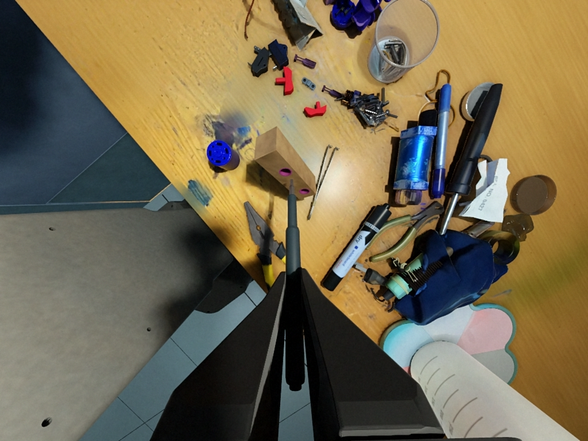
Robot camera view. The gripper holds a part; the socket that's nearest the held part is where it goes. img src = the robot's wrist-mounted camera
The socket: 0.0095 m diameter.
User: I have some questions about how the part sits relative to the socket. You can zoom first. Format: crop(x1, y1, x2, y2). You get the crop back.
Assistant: crop(240, 130, 340, 230)
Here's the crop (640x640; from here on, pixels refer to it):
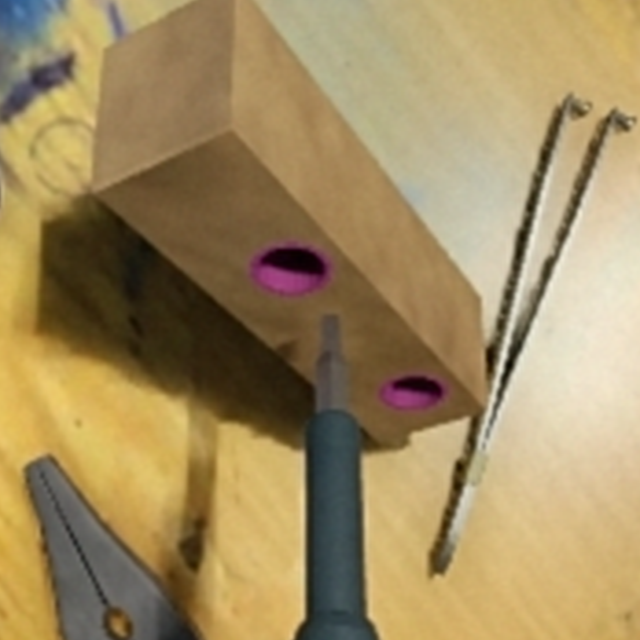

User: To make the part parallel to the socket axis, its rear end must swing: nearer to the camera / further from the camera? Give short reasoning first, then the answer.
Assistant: Leading end at (330, 315)
30 mm back along its center line: (334, 508)
If it were straight, that would be at (332, 517)
The difference has a component of 7.8 px nearer to the camera
At about 3.44 px/mm, that's 7.8 / 3.44 = 2.3 mm
Its rear end leans asin(2.3 / 30) = 4° that way, so its leading end points further from the camera
Final answer: Further

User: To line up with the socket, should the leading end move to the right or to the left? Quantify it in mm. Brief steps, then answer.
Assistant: Leading end at (330, 315), socket at (291, 270)
Gap along the axis ≈ 7.3 mm
Pushed straight in, it lands at (330, 270)
Its miss has a component of 39.0 px to the right
Scale that way ≈ 7.32 px/mm
Offset = 39.0 / 7.32 = 5.3 mm
Final answer: 5.3 mm left

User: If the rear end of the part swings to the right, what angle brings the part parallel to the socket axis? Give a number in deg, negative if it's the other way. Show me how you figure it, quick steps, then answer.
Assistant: Leading end at (330, 315)
30 mm back along its center line: (334, 508)
If it were straight, that would be at (332, 517)
The difference has a component of 1.8 px to the right
At about 8.11 px/mm, that's 1.8 / 8.11 = 0.2 mm
Its rear end leans asin(0.2 / 30) = 0° that way
Final answer: 0

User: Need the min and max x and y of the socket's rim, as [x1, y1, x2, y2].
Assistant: [256, 247, 326, 291]

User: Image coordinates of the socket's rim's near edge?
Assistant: (290, 247)

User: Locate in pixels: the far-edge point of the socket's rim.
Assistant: (291, 291)

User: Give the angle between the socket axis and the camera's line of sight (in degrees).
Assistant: 53

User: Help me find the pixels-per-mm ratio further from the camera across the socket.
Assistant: 4.6

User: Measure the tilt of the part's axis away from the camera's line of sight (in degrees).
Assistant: 50

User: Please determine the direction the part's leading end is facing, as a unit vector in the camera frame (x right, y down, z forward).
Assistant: [-0.02, -0.90, 0.44]

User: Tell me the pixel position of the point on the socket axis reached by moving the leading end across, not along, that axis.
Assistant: (290, 314)
